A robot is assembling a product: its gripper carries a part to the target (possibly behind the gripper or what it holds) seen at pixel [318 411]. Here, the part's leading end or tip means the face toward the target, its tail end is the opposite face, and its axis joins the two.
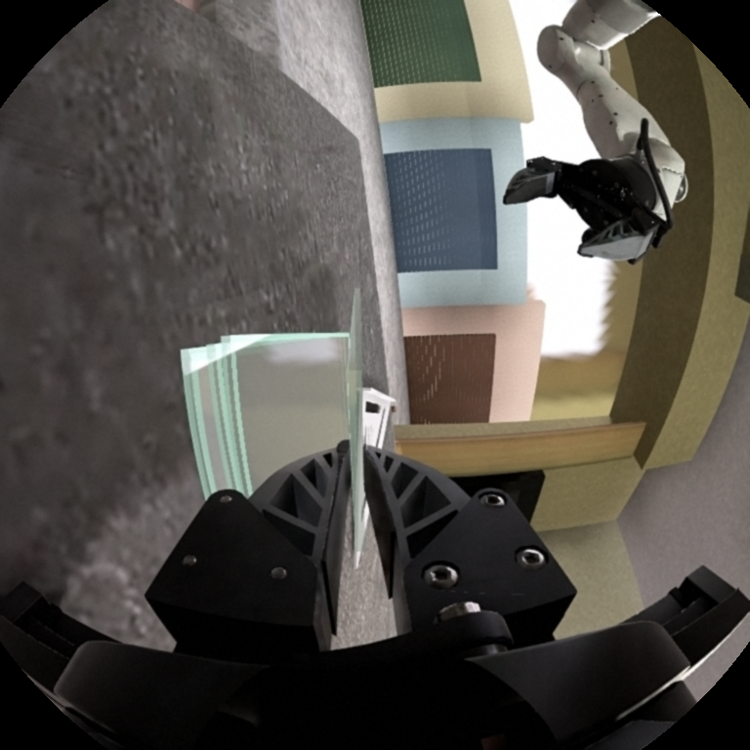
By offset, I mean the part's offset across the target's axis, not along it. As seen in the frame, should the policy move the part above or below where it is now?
Below
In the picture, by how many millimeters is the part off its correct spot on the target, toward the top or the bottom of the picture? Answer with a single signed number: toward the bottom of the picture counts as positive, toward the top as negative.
-13.1 mm
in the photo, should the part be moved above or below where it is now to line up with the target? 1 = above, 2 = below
2
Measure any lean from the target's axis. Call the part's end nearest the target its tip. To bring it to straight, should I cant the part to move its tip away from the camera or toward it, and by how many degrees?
Tip away from the camera, 13°
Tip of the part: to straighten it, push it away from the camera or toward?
Away
